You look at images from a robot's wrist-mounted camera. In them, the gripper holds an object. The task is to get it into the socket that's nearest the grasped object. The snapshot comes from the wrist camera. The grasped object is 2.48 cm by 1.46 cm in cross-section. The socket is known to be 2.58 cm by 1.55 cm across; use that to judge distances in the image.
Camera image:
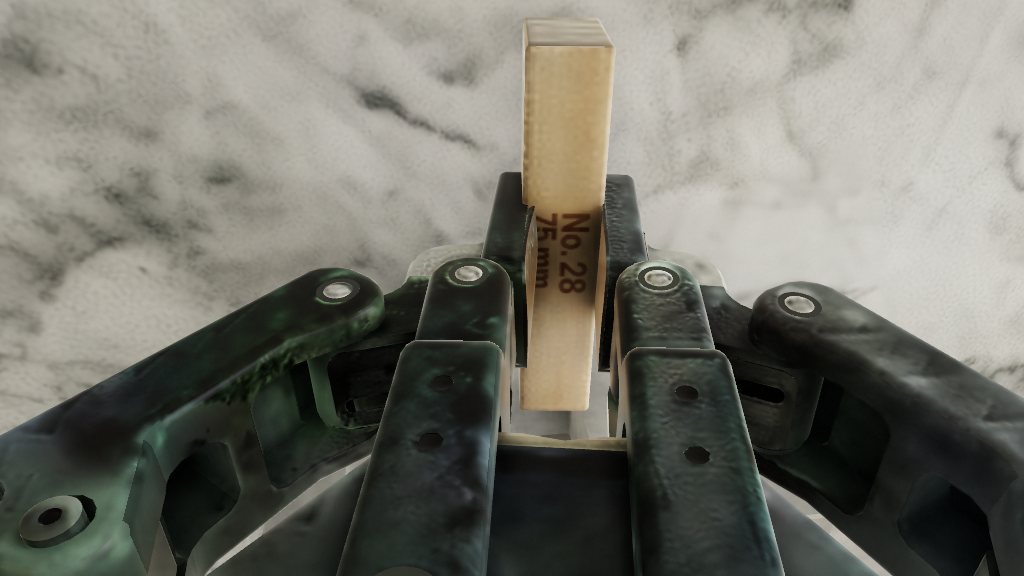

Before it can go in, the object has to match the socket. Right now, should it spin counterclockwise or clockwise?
counterclockwise
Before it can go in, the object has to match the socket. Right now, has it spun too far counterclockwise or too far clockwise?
clockwise
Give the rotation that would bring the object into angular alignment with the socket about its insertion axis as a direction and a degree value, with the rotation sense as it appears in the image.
anticlockwise 8 deg
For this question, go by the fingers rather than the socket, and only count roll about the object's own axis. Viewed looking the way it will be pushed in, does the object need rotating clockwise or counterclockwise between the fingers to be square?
clockwise
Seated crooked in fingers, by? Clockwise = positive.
-4°
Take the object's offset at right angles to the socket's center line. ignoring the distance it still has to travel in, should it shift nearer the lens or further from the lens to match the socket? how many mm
nearer the lens, 8.2 mm
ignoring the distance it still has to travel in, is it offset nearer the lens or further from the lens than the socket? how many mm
further from the lens, 8.2 mm
